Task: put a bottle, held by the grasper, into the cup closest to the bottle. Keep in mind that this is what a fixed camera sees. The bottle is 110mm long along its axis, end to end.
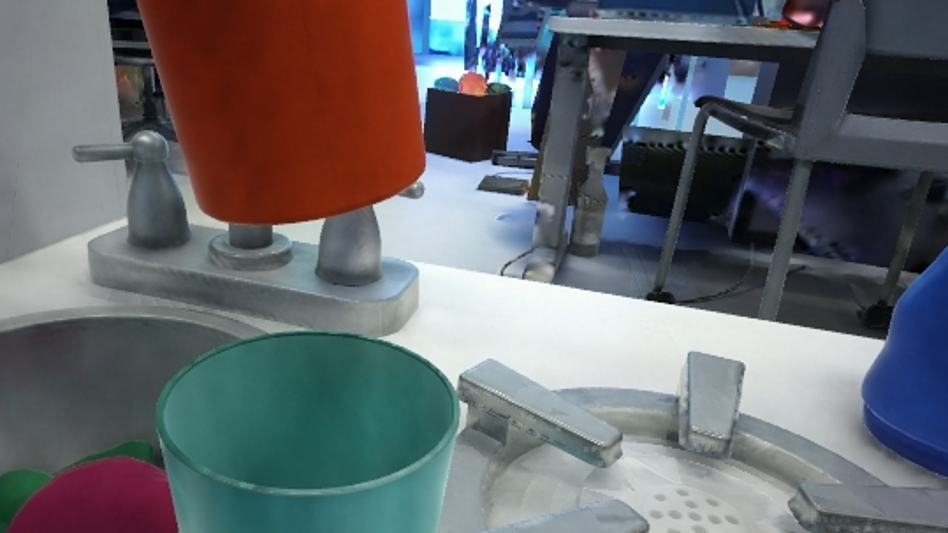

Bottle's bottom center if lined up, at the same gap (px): (311,197)
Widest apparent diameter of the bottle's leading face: 232 px
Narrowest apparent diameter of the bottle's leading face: 65 px
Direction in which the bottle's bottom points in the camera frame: [0.14, 0.87, 0.47]
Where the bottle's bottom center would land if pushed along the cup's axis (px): (313,375)
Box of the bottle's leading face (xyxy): [199, 152, 426, 229]

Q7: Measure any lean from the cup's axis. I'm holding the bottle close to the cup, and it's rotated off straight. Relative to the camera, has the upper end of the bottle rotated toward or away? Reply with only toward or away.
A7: toward
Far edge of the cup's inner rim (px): (312,332)
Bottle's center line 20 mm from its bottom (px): (284,41)

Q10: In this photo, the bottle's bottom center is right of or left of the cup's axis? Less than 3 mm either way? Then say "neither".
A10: neither
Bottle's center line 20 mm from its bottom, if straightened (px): (313,39)
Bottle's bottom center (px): (313,186)

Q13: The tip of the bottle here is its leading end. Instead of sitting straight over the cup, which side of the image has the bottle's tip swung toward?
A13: Right

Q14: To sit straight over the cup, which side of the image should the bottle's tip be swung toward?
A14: Left
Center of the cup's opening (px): (312,395)

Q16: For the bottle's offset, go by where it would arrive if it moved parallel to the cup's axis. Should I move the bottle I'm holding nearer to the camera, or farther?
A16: I should move it nearer.

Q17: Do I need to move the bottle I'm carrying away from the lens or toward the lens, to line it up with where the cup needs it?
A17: I need to move it toward the lens.
